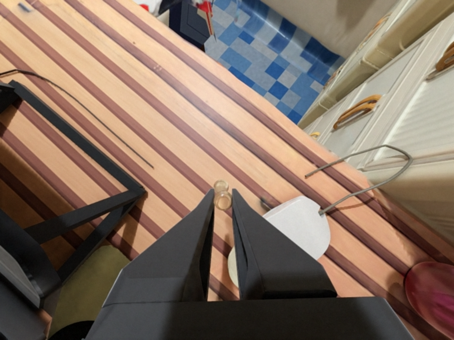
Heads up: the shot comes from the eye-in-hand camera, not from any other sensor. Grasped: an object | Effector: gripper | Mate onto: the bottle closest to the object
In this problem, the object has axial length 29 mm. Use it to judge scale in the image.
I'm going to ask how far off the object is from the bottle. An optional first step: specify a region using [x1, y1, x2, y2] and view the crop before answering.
[190, 150, 290, 250]
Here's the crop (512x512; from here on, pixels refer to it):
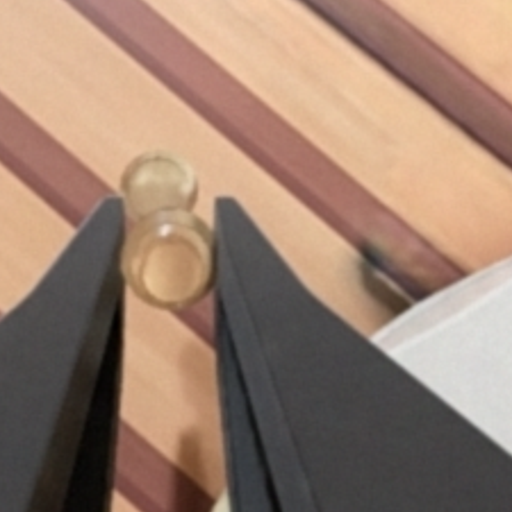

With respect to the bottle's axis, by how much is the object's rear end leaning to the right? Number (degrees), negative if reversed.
1

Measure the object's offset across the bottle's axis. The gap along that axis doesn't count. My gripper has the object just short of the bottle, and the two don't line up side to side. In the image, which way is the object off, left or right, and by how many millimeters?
Right, 2 mm

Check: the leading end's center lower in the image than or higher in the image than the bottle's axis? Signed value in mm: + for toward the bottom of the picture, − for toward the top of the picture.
10
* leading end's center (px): (170, 251)
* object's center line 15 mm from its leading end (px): (171, 261)
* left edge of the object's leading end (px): (125, 251)
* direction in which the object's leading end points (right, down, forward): [-0.03, 0.11, 0.99]

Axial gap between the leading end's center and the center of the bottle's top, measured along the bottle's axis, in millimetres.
Hard to tell when looking along the axis: roughly 0 to 12 mm. A side view would settle it.
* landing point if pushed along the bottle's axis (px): (170, 250)
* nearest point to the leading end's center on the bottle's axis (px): (157, 189)
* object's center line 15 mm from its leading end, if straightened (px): (169, 259)
